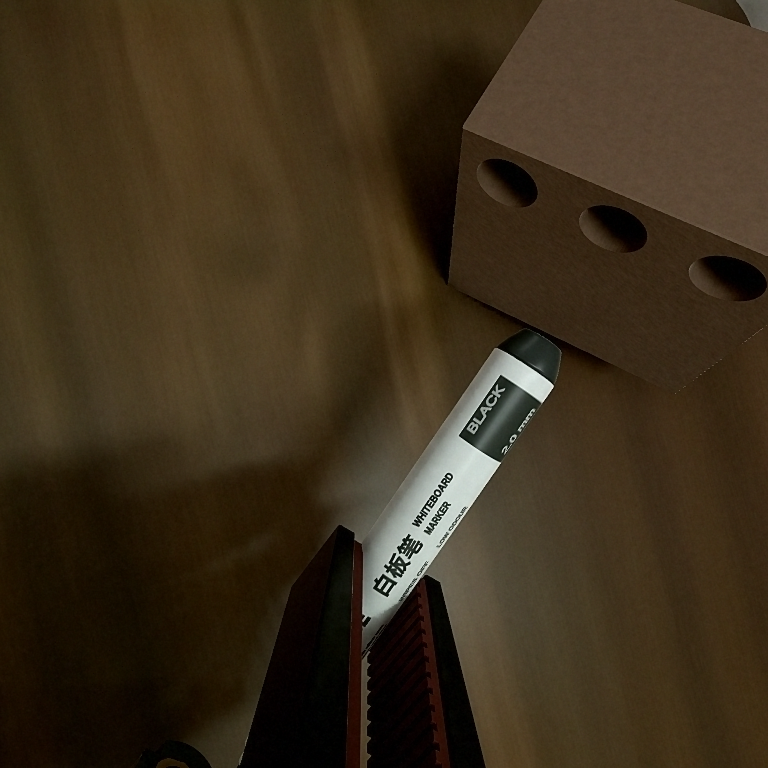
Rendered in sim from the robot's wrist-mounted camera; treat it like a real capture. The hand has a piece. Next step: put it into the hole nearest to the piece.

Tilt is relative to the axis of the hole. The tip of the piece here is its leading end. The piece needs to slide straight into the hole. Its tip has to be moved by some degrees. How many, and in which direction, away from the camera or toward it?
18 degrees, away from the camera.

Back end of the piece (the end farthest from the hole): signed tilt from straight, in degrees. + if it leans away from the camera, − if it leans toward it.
18°

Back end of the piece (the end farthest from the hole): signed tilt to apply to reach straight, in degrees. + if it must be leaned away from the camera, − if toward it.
-18°

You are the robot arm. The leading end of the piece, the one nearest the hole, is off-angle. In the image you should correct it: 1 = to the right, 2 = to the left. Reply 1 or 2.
2

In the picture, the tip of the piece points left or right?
right

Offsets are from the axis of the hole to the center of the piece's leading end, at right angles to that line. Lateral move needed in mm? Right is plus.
2.4 mm
